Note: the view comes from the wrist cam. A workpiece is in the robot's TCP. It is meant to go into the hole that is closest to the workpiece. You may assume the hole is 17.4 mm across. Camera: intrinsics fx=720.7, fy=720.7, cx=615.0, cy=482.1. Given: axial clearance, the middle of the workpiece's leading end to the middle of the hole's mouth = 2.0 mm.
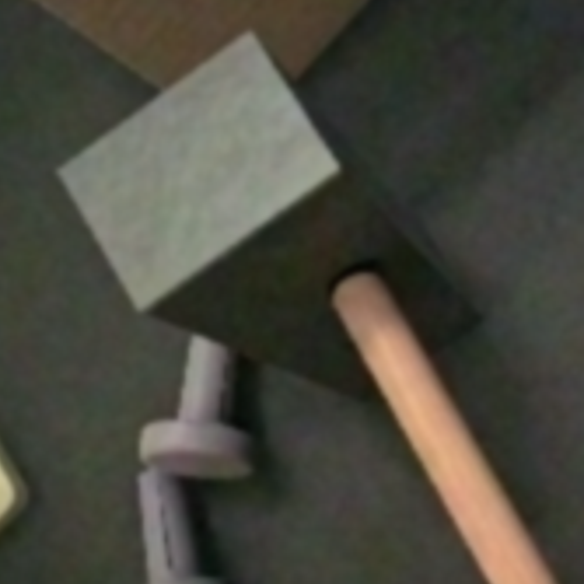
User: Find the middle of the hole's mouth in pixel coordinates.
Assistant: (360, 282)
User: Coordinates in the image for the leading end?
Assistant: (356, 287)
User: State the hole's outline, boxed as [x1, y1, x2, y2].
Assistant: [327, 259, 391, 304]
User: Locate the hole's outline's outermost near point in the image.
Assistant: (349, 265)
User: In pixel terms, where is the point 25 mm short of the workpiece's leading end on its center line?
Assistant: (402, 368)
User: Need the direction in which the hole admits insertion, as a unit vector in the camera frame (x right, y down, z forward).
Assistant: [-0.55, -0.83, 0.13]
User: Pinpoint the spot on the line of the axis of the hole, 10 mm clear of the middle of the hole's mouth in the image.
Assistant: (380, 313)
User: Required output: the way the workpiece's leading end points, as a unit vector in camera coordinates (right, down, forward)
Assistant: [-0.51, -0.84, 0.18]
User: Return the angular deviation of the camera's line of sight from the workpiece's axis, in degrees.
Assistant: 58
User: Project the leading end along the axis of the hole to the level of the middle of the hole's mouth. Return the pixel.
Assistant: (352, 281)
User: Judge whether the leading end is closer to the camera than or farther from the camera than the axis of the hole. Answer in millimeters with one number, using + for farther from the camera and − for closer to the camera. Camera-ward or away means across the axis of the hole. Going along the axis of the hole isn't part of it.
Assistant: -2.1
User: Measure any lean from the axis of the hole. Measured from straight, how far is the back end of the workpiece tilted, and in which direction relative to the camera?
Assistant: 3°, toward the camera
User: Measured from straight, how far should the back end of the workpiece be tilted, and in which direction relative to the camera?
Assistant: 3°, away from the camera
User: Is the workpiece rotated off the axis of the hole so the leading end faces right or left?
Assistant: Right
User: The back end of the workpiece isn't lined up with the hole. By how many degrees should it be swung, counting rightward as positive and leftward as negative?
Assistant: +2°
